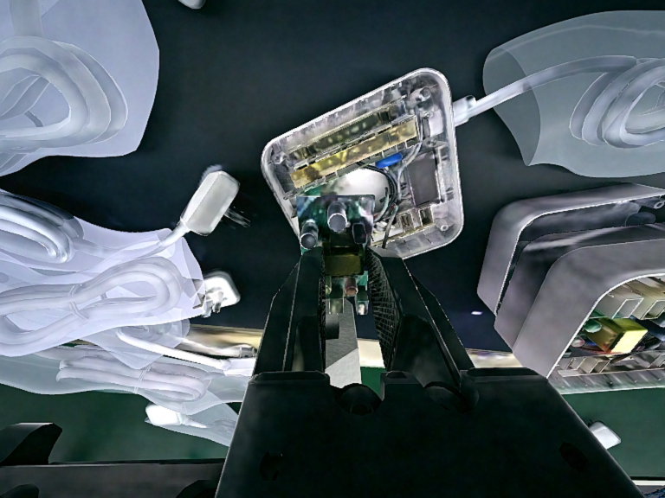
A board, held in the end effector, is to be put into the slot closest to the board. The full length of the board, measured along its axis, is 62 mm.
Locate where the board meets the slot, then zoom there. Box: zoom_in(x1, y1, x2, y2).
zoom_in(220, 120, 470, 370)
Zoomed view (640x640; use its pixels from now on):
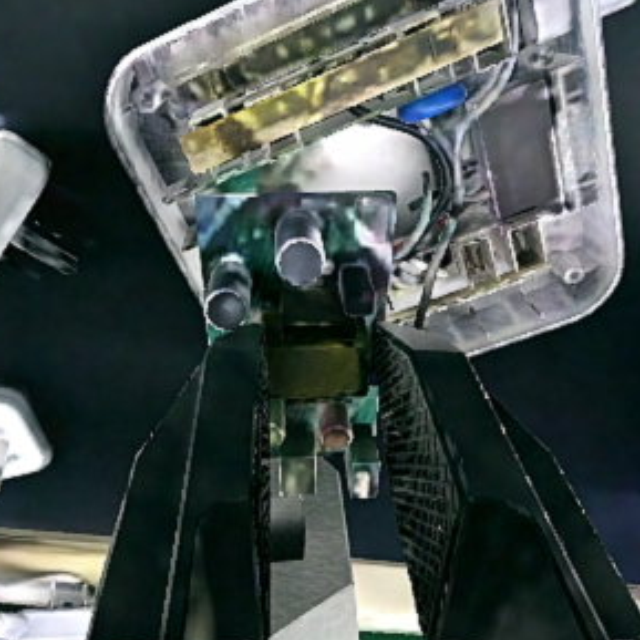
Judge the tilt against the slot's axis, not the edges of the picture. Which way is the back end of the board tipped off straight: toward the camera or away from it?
The back end is tipped toward the camera.
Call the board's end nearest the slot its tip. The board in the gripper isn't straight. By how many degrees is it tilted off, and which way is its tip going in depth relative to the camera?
1.9°, tip away from the camera
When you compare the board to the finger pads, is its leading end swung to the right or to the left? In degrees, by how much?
0.3 degrees right
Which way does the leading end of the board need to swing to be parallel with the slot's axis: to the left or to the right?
right
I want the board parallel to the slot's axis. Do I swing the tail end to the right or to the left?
left
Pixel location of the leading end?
[297, 476]
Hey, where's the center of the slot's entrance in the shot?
[226, 532]
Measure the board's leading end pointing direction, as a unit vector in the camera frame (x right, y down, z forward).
[0.01, 0.85, 0.53]
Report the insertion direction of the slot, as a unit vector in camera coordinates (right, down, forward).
[0.11, 0.85, 0.51]
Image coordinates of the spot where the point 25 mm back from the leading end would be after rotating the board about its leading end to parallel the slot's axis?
[284, 385]
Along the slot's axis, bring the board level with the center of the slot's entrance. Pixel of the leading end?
[304, 525]
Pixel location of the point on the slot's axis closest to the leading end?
[213, 484]
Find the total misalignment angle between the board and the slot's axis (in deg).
6.1
